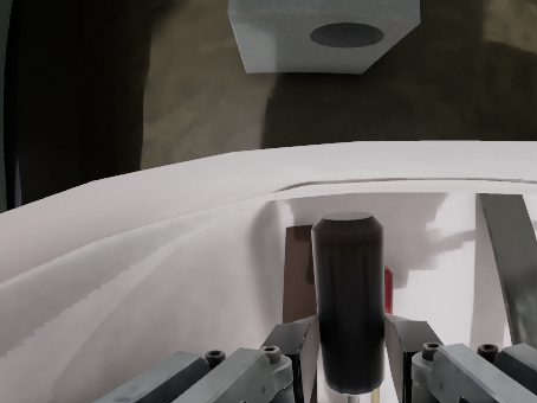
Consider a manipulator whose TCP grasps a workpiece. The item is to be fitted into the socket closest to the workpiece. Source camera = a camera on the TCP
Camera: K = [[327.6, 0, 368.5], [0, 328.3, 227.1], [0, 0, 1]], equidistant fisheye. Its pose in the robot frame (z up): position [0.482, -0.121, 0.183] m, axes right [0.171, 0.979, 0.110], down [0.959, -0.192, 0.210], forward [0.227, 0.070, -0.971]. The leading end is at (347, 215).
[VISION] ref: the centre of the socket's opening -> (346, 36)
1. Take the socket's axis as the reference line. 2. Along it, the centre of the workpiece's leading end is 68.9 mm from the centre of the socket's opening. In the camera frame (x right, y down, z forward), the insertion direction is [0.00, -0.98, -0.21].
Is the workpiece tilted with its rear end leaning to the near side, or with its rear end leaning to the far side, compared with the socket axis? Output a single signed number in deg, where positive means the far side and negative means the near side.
-1

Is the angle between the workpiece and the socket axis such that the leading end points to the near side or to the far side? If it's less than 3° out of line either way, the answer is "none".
none

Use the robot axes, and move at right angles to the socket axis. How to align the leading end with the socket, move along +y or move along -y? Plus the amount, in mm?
0.1 mm -y

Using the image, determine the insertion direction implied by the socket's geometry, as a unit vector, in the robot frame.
[-0.99, 0.17, 0.00]

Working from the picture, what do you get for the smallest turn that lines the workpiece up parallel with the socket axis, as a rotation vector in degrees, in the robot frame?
[0, 1, 0]

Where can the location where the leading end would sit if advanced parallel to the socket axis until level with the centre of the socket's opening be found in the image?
(347, 34)

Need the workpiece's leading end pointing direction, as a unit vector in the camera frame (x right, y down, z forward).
[-0.01, -0.98, -0.20]

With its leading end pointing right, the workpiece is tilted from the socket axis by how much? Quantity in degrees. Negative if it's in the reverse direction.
0
